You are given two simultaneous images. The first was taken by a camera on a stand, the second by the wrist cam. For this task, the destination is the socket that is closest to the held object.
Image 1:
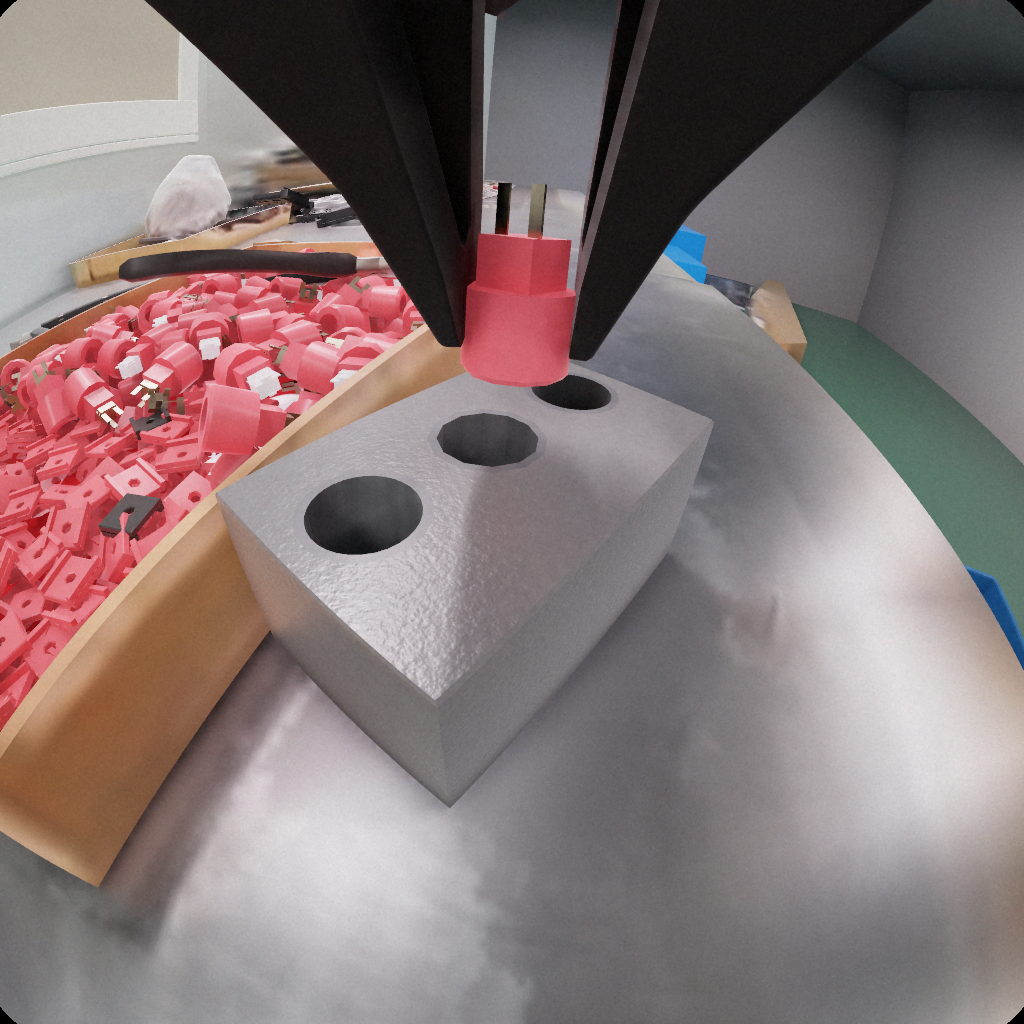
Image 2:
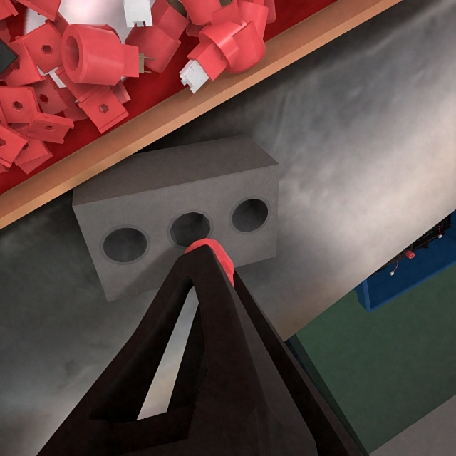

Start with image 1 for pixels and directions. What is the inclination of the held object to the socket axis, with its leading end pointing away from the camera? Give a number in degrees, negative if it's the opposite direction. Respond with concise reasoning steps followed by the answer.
If it were straight, the held object would be seen about 67° from end-on
It's seen about 72° from end-on
Its tail end leans 72 - 67 = 5° further from the camera, so its leading end points nearer to the camera
=> -5

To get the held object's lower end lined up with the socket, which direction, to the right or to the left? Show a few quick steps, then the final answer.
Leading end at [514, 369], socket at [487, 437]
Gap along the axis ≈ 14.1 mm
Pushed straight in, it lands at [508, 443]
Its miss has a component of 21.1 px to the right
Scale that way ≈ 5.67 px/mm
Offset = 21.1 / 5.67 = 3.7 mm
=> Left

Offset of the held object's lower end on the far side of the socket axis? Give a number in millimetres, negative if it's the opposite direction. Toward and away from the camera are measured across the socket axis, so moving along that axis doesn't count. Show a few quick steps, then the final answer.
Image 1: leading end at [514, 369], socket at [487, 437]
Image 2: leading end at [202, 255], socket at [190, 230]
Let g be the gap along the axis, d the offset away from image 1's camera, and s the offset to the right in image 1
s ≈ 3.7 mm
In image 1 it looks 11.2 mm out along the axis: 0.85 g + 0.52 d - 0.01 s = 11.2
In image 2 it looks 0.3 mm across the axis (right is positive): 0.91 d + 0.43 s = 0.3
Solving: g = 14.1 mm, d = -1.4 mm
=> -1.4
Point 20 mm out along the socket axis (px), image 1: [494, 330]
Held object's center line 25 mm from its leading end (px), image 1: [527, 213]
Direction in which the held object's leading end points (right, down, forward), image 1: [-0.07, 0.82, 0.57]
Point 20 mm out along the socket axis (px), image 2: [202, 257]
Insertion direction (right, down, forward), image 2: [-0.32, -0.54, 0.78]
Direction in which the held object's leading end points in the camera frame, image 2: [-0.38, -0.48, 0.79]
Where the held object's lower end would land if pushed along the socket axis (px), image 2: [194, 236]

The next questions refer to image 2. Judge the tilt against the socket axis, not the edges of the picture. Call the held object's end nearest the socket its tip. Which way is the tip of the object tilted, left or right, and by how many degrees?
Left, 4 degrees
